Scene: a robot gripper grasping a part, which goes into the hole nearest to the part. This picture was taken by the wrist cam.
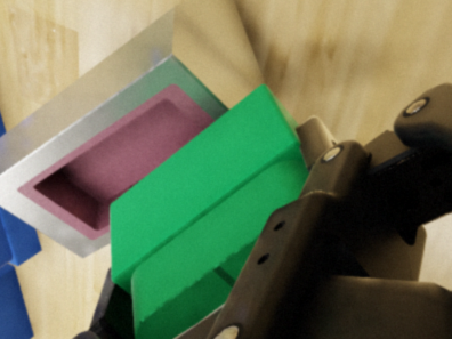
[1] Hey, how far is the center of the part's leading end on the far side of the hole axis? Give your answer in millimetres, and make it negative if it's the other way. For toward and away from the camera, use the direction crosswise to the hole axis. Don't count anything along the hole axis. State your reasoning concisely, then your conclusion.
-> Leading end at (213, 178), hole at (128, 171)
Gap along the axis ≈ 12.7 mm
Pushed straight in, it lands at (213, 150)
Its miss has a component of 24.7 px towards the camera
Scale that way ≈ 2.1 px/mm
Offset = 24.7 / 2.1 = 11.8 mm
Final answer: -11.8

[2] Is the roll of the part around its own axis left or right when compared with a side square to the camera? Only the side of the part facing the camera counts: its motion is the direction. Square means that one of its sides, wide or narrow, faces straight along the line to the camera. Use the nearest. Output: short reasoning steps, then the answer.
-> Across its leading end, its midline runs from (140, 234) to (293, 117)
Square to the camera, that would run from (120, 206) to (308, 149)
So it's rolled about 24° left
Final answer: Left

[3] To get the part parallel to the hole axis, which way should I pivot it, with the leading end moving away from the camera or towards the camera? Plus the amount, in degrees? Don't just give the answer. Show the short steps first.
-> Leading end at (213, 178)
30 mm back along its center line: (230, 231)
If it were straight, that would be at (215, 253)
The difference has a component of 18.2 px towards the camera
At about 2.21 px/mm, that's 18.2 / 2.21 = 8.2 mm
Its tail end leans asin(8.2 / 30) = 16° that way, so its leading end points away from the camera
Final answer: 16 deg towards

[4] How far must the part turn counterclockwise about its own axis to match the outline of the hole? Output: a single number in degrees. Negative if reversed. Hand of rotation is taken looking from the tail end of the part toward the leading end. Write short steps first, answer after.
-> Across its leading end, its midline runs from (140, 234) to (293, 117)
Matched to the hole, that would run from (142, 235) to (291, 115)
So it's rolled about 1° clockwise
Final answer: 1

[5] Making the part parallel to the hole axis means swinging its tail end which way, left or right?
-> Left

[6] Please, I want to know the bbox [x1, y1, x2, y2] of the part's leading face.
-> [107, 81, 320, 261]

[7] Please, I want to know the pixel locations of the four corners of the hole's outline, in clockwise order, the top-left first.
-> (31, 187), (166, 97), (229, 155), (97, 231)

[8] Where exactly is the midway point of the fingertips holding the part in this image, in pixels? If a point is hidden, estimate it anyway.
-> (230, 215)

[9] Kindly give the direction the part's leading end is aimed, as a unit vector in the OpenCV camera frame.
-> [-0.13, -0.52, 0.84]

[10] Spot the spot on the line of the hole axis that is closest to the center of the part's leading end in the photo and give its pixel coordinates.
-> (125, 198)

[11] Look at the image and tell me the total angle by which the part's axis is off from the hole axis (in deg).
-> 17
